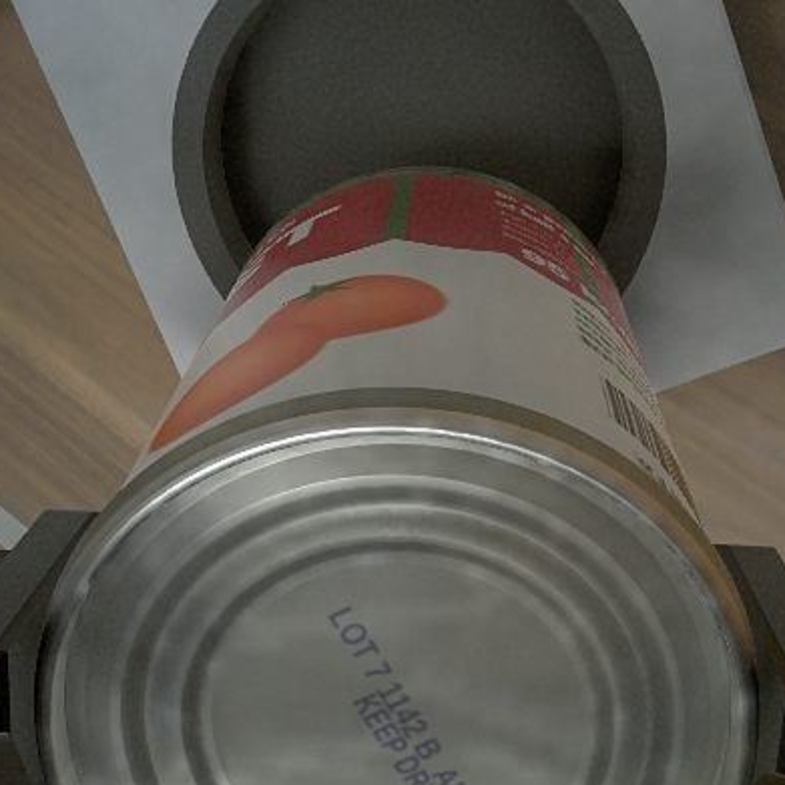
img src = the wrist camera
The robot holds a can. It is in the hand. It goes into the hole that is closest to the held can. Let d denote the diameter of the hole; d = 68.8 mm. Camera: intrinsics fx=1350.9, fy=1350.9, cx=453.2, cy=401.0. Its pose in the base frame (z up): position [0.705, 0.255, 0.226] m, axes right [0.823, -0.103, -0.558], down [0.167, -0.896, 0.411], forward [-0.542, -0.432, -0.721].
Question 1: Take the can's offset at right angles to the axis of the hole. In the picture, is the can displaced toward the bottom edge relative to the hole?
Yes
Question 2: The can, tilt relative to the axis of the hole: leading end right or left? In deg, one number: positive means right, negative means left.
0
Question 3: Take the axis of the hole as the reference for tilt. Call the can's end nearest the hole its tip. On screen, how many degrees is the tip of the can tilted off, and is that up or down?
5°, up
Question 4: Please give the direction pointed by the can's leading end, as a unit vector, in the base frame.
[-0.56, -0.08, -0.83]
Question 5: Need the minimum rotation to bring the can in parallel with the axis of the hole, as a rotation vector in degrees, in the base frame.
[-4, 1, 3]
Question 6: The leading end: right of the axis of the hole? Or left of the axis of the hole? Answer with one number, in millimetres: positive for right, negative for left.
1
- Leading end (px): [426, 371]
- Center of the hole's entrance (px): [419, 164]
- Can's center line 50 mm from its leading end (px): [415, 506]
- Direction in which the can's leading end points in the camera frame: [0.01, -0.36, 0.93]
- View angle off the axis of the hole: 7 deg
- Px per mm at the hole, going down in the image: 6.4
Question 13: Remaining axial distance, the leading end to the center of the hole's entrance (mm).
Unclear when looking along the axis: probably 0 to 21 mm. A look from the side would help.
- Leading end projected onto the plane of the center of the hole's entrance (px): [426, 363]
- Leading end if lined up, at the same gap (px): [418, 168]
